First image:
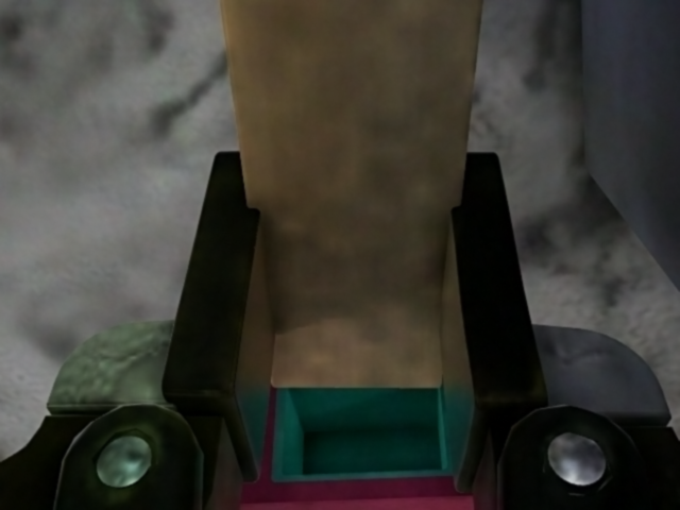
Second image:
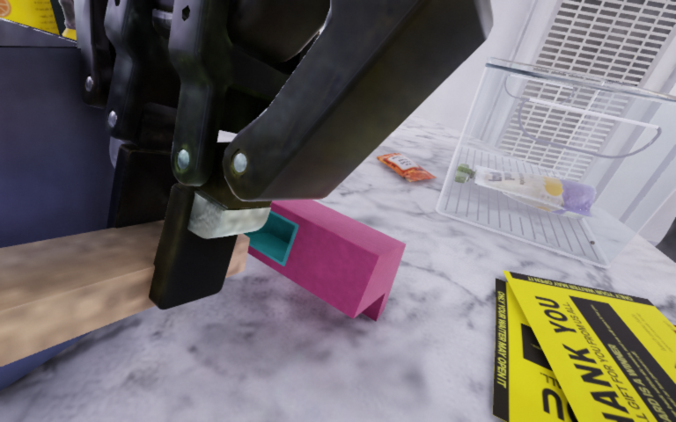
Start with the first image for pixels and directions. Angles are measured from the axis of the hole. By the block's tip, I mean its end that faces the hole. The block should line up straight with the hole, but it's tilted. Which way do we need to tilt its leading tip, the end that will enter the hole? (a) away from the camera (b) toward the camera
a

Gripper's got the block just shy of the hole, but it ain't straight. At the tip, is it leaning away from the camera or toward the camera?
Toward

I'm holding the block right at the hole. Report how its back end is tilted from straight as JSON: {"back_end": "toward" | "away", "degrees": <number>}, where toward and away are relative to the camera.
{"back_end": "away", "degrees": 11}

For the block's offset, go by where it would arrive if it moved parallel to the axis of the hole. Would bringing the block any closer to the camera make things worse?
No

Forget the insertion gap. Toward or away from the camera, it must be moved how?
Toward the camera

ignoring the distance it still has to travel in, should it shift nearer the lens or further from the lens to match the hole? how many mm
nearer the lens, 2 mm

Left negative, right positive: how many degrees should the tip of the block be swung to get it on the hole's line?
6°

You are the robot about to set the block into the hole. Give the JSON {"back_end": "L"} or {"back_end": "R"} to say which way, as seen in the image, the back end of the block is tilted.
{"back_end": "R"}

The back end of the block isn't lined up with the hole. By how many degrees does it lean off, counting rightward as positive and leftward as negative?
+6°

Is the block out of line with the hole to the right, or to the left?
right
